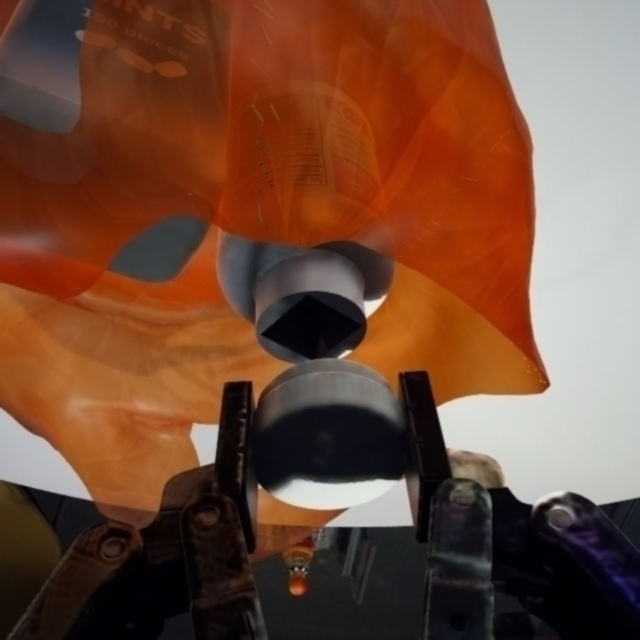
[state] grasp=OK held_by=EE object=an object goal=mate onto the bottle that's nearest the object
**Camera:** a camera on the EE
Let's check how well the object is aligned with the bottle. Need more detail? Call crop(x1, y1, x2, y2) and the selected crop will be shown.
crop(170, 240, 470, 540)
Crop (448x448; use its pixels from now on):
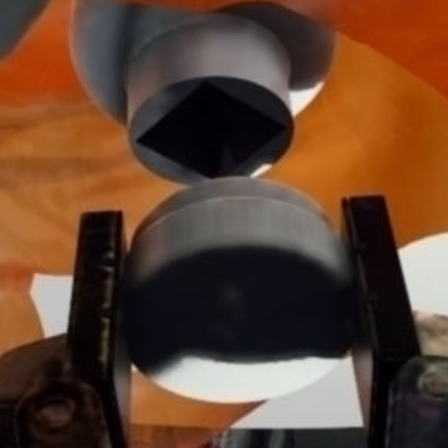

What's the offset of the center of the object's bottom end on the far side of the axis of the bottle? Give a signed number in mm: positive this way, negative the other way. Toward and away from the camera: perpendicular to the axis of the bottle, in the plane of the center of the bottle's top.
0

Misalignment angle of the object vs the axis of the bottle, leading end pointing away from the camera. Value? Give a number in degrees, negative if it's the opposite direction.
9

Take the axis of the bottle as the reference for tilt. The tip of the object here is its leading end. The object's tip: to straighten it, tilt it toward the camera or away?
Toward, by 9°.

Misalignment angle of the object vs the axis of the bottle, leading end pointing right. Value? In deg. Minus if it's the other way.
0
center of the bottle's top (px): (211, 134)
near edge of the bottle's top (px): (206, 75)
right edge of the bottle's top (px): (295, 128)
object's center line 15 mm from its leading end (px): (238, 320)
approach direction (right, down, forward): [-0.06, -0.74, 0.67]
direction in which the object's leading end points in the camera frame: [-0.05, -0.62, 0.78]
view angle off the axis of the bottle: 49°

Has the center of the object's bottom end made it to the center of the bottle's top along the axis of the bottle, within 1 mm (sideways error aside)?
no
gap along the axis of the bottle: 28 mm
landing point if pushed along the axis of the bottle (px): (223, 134)
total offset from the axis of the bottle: 2 mm
